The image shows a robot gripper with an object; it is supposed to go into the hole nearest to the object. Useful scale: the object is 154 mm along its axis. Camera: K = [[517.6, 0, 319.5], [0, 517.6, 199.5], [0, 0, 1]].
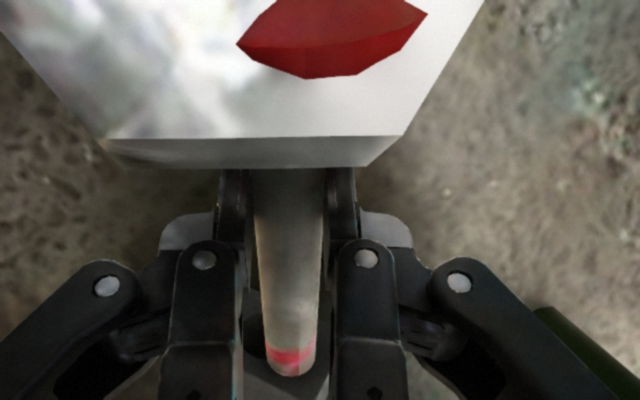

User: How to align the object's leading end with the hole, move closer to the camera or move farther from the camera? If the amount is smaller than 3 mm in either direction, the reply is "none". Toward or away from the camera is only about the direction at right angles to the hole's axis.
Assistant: farther

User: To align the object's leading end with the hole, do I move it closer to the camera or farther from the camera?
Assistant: farther

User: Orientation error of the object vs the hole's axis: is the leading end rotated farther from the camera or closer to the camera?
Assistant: farther

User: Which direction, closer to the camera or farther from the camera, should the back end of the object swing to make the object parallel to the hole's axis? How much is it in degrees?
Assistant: farther, 2°

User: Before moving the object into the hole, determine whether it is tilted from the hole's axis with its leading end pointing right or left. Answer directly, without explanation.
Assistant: right

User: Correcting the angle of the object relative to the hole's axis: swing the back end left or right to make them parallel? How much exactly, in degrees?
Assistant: right, 6°

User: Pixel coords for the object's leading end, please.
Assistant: [290, 354]

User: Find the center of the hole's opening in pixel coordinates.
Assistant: [265, 335]

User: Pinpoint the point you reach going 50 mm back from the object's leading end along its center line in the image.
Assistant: [288, 273]

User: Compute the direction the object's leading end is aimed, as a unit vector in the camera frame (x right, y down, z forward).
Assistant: [-0.02, 0.74, 0.68]

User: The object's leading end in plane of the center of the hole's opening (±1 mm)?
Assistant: yes

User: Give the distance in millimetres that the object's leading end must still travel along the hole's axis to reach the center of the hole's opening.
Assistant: 1.0 mm

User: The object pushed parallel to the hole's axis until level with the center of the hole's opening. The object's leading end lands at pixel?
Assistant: [290, 356]
